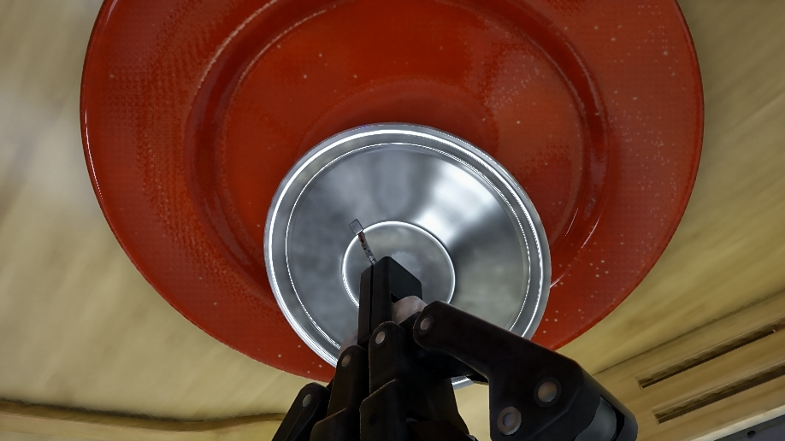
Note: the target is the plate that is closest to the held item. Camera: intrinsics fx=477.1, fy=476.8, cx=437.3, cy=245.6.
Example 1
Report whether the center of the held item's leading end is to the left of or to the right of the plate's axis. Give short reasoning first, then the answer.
Leading end at (403, 267), plate at (408, 215)
Gap along the axis ≈ 20.8 mm
Pushed straight in, it lands at (402, 238)
Its miss has a component of 6.6 px left
Scale that way ≈ 2.23 px/mm
Offset = 6.6 / 2.23 = 3.0 mm
Final answer: left
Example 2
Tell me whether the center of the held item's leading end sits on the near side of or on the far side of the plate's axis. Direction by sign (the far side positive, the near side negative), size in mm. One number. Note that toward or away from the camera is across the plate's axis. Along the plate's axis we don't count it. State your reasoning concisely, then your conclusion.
Leading end at (403, 267), plate at (408, 215)
Gap along the axis ≈ 20.8 mm
Pushed straight in, it lands at (402, 238)
Its miss has a component of 23.2 px to the far side
Scale that way ≈ 1.81 px/mm
Offset = 23.2 / 1.81 = 12.8 mm
Final answer: +12.8
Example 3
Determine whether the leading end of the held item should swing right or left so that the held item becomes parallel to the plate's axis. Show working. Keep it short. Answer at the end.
Leading end at (403, 267)
10 mm back along its center line: (397, 277)
If it were straight, that would be at (403, 283)
The difference has a component of 5.9 px left
At about 2.47 px/mm, that's 5.9 / 2.47 = 2.4 mm
Its tail end leans asin(2.4 / 10) = 14° that way, so its leading end points right
Final answer: left
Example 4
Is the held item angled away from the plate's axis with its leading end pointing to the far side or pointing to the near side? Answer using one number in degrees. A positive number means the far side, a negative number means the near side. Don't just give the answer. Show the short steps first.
Leading end at (403, 267)
10 mm back along its center line: (397, 277)
If it were straight, that would be at (403, 283)
The difference has a component of 5.0 px to the near side
At about 1.84 px/mm, that's 5.0 / 1.84 = 2.7 mm
Its tail end leans asin(2.7 / 10) = 16° that way, so its leading end points to the far side
Final answer: +16
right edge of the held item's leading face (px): (532, 276)
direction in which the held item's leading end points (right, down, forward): [0.17, -0.36, 0.92]
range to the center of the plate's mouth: 21.2 cm
